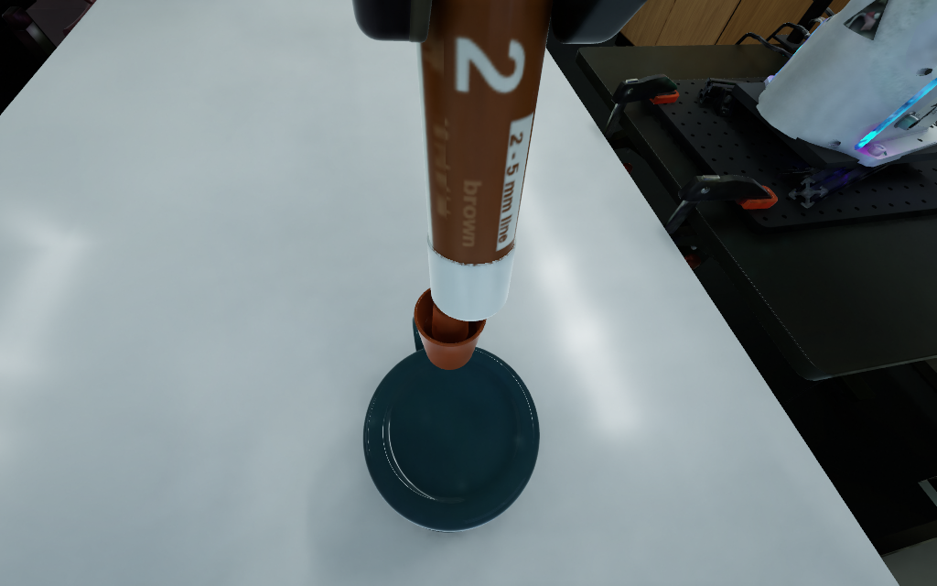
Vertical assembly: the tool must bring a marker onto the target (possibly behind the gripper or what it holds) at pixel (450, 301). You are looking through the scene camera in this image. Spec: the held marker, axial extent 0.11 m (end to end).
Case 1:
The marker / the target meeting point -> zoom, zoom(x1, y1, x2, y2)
zoom(380, 180, 560, 360)
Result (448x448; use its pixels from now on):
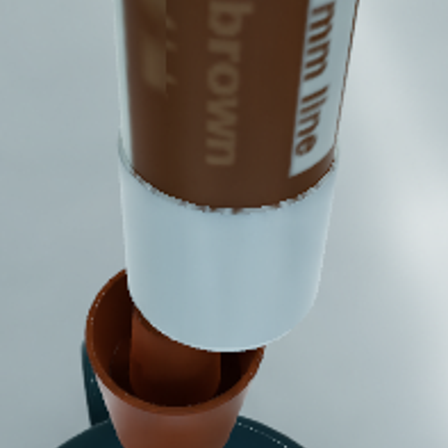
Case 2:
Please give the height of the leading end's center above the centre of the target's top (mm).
4.7
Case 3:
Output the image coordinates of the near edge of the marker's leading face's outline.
(218, 357)
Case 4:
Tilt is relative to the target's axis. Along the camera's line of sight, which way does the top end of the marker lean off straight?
Away from the camera
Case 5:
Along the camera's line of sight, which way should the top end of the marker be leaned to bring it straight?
Toward the camera
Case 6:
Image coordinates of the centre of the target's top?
(176, 302)
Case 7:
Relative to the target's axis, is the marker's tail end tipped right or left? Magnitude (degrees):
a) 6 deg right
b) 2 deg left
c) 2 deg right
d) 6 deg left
b
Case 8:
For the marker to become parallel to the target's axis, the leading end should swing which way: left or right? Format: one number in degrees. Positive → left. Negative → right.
2
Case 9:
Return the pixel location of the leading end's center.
(222, 281)
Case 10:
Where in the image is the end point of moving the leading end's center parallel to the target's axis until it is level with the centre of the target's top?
(219, 307)
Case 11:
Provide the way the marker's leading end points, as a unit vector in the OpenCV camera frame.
[-0.03, 0.68, 0.73]
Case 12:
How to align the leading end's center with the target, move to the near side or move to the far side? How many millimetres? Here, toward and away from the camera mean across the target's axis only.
0.2 mm to the far side
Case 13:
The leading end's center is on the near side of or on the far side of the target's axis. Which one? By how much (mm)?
0.2 mm to the near side
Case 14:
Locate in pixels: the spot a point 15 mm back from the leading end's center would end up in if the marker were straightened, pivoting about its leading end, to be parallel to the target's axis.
(234, 180)
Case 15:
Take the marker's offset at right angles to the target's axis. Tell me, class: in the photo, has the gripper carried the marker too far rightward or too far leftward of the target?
It has carried it too far rightward.
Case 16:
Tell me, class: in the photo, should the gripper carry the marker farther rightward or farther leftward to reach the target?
It should carry it farther leftward.
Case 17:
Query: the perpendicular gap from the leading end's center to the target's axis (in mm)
4.3
